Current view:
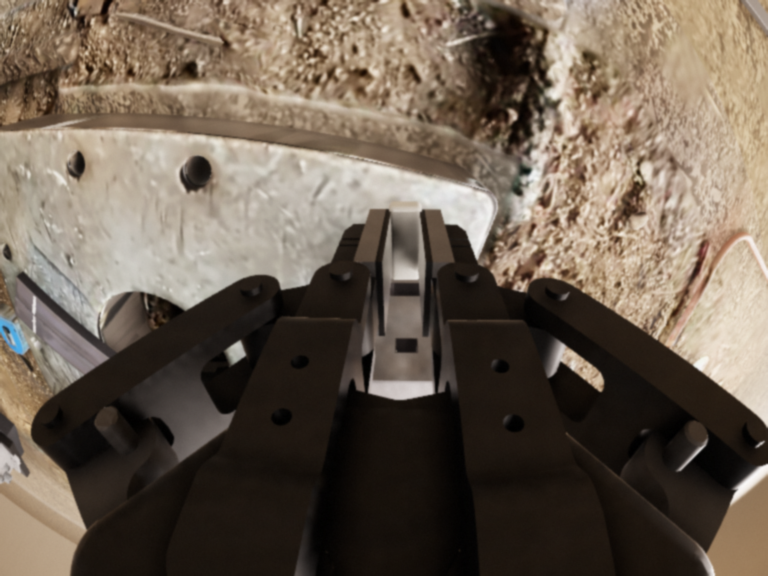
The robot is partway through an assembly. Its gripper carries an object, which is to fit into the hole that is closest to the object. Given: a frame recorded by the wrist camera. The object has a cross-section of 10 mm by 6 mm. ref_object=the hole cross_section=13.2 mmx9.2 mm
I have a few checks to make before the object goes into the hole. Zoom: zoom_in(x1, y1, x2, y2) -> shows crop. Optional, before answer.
zoom_in(300, 160, 520, 380)
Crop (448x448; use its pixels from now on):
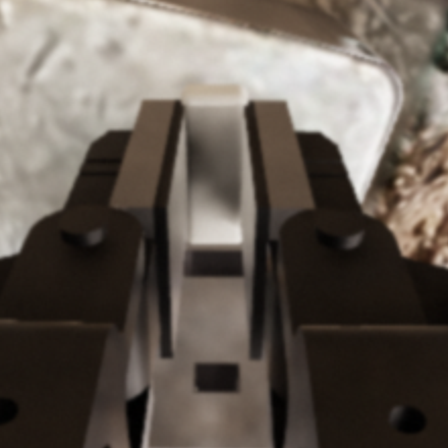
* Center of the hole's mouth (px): (217, 263)
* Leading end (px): (214, 236)
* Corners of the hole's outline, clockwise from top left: (183, 250), (250, 250), (252, 276), (181, 276)
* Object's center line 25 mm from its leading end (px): (214, 107)
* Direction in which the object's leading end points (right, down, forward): [0.04, 0.77, 0.64]
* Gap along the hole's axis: 1.1 cm

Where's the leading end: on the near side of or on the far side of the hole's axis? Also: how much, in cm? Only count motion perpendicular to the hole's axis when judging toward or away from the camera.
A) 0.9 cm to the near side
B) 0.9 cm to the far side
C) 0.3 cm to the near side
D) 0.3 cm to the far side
A

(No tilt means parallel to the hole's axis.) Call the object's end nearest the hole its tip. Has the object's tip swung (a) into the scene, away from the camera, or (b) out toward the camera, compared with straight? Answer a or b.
a

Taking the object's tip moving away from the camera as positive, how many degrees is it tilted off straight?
8°
